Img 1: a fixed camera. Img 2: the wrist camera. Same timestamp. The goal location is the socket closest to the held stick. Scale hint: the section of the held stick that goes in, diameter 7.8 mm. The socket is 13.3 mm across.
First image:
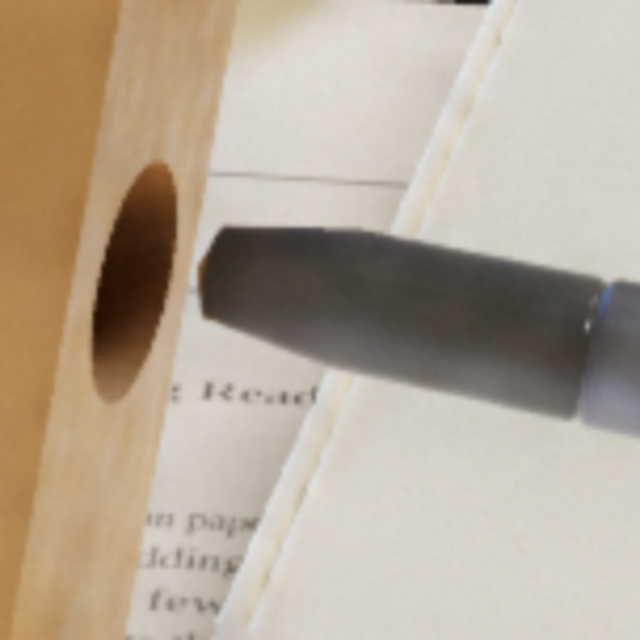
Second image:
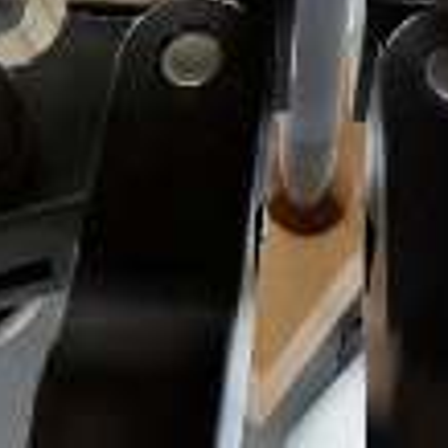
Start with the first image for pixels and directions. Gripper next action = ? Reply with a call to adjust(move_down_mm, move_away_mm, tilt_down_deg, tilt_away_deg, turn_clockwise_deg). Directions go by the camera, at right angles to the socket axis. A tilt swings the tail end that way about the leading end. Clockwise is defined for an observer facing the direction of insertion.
adjust(1.4, 0.8, -1, -1, 0)
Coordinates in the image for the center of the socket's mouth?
(135, 282)
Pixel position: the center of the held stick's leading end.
(196, 268)
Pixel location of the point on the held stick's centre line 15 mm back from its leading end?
(474, 326)
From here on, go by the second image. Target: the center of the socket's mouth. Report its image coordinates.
(307, 190)
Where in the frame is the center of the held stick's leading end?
(305, 191)
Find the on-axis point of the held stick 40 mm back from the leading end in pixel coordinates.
(315, 45)
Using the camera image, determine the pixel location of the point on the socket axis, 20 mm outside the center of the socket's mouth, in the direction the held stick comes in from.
(313, 126)
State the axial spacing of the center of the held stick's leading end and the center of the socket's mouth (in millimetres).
3.2 mm
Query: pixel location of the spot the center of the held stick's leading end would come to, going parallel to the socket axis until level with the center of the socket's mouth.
(304, 201)
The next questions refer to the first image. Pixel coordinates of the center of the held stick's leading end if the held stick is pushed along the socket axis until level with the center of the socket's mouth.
(137, 256)
